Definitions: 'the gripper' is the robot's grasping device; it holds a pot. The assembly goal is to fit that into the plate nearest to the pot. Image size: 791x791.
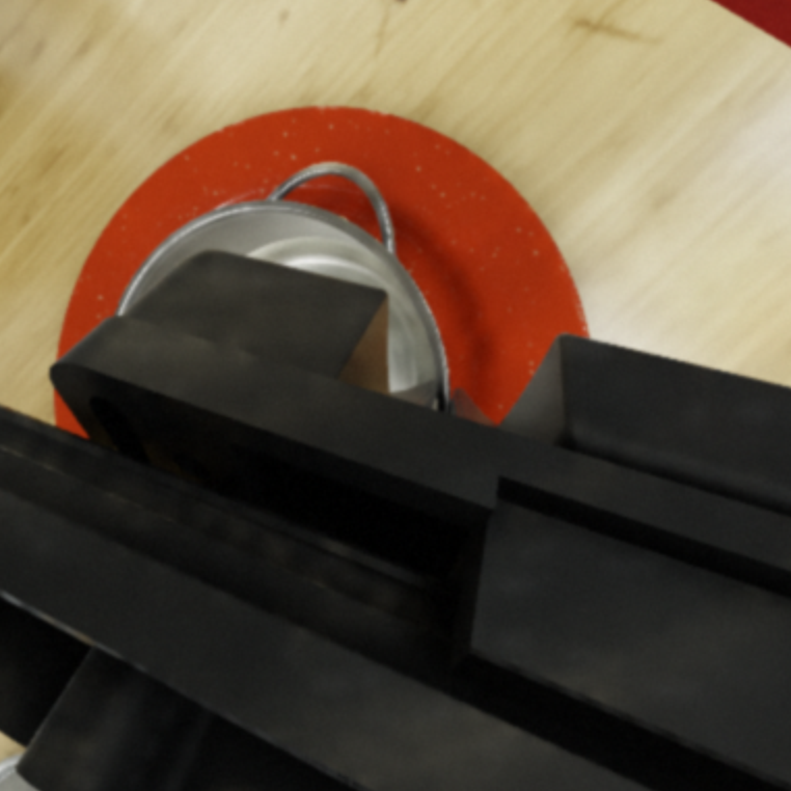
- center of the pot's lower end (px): [315, 373]
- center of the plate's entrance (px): [282, 375]
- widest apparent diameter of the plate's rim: 554 px
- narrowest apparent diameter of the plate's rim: 514 px
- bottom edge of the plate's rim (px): [276, 669]
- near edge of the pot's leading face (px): [431, 374]
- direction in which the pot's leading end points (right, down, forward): [0.29, 0.01, 0.96]
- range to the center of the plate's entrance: 20.5 cm
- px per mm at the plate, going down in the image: 2.2
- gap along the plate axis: 5 mm
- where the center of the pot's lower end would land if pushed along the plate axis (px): [318, 373]
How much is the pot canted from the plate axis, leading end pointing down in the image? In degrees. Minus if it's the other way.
-6
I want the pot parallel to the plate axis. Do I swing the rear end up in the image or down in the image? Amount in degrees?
up, 6°
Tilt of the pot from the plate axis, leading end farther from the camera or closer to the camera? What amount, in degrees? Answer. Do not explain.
closer, 2°
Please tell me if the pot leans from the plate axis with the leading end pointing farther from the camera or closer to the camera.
closer
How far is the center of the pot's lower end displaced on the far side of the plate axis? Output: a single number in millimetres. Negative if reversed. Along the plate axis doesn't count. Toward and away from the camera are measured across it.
-17
